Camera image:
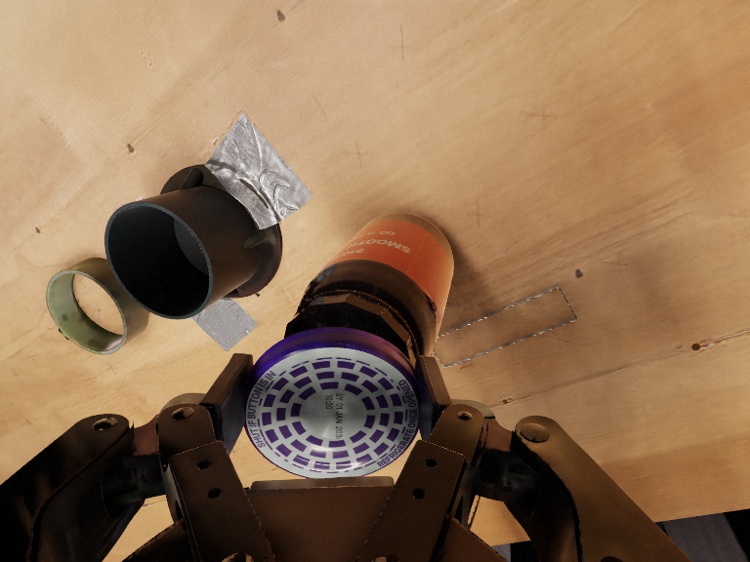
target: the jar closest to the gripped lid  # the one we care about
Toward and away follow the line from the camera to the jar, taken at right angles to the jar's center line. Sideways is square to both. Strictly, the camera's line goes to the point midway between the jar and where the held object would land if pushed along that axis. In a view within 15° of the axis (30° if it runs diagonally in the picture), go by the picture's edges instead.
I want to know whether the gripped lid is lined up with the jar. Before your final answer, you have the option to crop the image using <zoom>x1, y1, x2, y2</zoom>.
<zoom>230, 222, 570, 562</zoom>
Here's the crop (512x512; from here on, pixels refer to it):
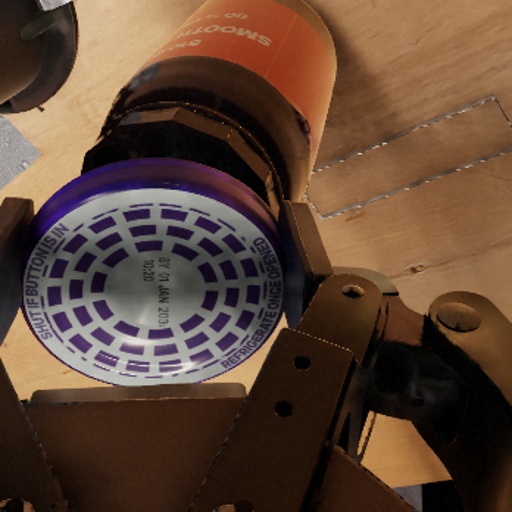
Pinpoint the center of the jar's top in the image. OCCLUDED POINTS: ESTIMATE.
(172, 213)
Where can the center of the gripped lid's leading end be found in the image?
(156, 269)
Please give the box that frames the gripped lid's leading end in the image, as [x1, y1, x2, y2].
[21, 157, 287, 364]
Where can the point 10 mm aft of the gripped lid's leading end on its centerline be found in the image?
(154, 297)
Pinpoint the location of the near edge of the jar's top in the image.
(214, 134)
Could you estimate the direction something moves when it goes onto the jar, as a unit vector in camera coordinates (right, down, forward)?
[0.25, -0.40, 0.88]
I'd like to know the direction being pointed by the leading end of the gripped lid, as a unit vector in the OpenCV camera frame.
[-0.06, -0.43, 0.90]
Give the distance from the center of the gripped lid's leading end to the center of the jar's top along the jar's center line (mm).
23.9
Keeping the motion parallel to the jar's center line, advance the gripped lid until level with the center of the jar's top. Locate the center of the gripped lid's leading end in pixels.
(184, 215)
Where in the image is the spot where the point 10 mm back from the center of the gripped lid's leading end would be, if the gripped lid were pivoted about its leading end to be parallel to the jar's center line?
(142, 296)
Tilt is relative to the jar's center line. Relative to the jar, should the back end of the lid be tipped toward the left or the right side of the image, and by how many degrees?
Toward the left side, 17 degrees
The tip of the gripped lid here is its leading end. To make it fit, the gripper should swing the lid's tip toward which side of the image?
Right
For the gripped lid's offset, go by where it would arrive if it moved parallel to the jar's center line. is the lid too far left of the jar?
no
